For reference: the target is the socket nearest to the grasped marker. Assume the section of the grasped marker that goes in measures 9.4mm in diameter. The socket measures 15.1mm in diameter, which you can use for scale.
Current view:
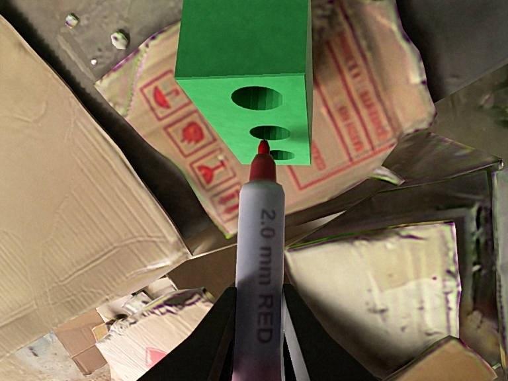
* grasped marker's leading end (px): [264, 139]
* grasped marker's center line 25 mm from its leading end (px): [261, 208]
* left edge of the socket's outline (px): [249, 132]
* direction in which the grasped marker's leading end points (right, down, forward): [0.04, -0.98, 0.17]
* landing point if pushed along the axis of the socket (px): [264, 132]

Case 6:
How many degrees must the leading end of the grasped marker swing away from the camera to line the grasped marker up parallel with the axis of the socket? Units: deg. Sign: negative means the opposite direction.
1

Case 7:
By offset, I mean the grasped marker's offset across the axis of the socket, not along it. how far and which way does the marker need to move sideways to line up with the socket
2.0 mm right

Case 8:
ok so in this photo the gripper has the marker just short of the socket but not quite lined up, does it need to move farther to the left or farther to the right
farther to the right
